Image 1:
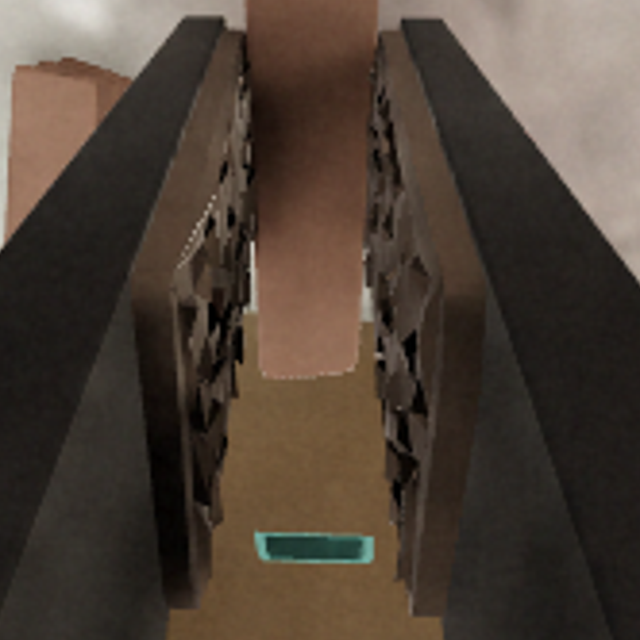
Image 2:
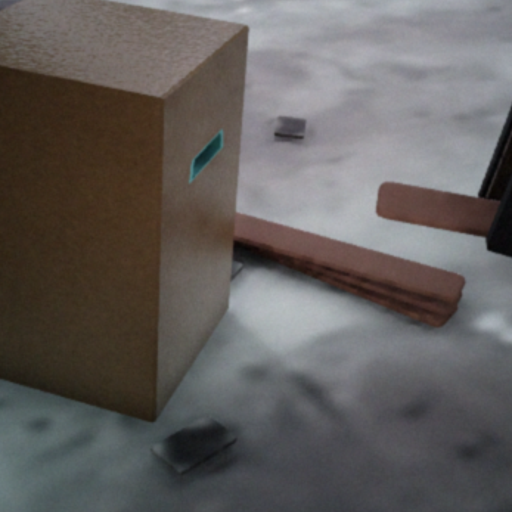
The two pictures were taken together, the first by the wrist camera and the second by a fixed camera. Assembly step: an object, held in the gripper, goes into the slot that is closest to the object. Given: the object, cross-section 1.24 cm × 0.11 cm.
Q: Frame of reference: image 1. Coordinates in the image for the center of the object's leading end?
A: (309, 376)
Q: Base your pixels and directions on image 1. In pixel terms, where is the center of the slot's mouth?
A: (315, 548)
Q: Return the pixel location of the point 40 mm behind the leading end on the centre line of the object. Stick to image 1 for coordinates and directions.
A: (312, 85)
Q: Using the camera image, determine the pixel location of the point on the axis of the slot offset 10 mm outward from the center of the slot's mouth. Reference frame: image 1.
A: (327, 508)
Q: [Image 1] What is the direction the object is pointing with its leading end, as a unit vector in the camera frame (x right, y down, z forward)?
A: [0.00, 0.83, 0.56]
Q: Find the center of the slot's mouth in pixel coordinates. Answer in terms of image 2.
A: (207, 154)
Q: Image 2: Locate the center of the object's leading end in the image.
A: (377, 196)
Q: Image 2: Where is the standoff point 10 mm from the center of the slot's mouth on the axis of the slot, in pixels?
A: (258, 165)
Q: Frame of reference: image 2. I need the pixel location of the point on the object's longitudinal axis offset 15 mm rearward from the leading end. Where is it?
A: (458, 211)
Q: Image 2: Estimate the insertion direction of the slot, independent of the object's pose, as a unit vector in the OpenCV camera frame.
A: [-0.95, -0.22, 0.23]
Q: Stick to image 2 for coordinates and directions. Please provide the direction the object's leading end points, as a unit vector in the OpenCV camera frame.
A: [-0.98, -0.19, 0.08]
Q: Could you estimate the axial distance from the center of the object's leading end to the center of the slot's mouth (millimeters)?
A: 32 mm
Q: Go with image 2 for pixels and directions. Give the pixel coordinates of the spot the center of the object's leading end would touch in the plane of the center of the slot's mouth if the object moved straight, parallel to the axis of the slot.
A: (217, 162)
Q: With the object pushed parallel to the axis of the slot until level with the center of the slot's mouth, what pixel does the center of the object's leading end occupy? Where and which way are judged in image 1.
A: (274, 520)
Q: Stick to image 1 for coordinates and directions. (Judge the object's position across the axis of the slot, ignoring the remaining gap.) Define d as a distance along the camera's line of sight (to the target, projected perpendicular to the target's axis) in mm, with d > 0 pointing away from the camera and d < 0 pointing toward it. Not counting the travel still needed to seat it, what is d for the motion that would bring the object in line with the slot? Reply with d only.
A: -2
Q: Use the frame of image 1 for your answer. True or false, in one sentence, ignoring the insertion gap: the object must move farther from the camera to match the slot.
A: False, it must not move farther from the camera.
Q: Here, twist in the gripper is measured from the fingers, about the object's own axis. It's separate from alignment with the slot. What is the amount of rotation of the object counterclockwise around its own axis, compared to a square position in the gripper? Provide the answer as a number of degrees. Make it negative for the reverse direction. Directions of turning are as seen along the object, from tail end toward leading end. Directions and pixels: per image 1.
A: +9
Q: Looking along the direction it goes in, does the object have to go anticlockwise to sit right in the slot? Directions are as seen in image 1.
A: No
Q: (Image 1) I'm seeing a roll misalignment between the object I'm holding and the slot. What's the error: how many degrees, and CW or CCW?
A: 4° CCW
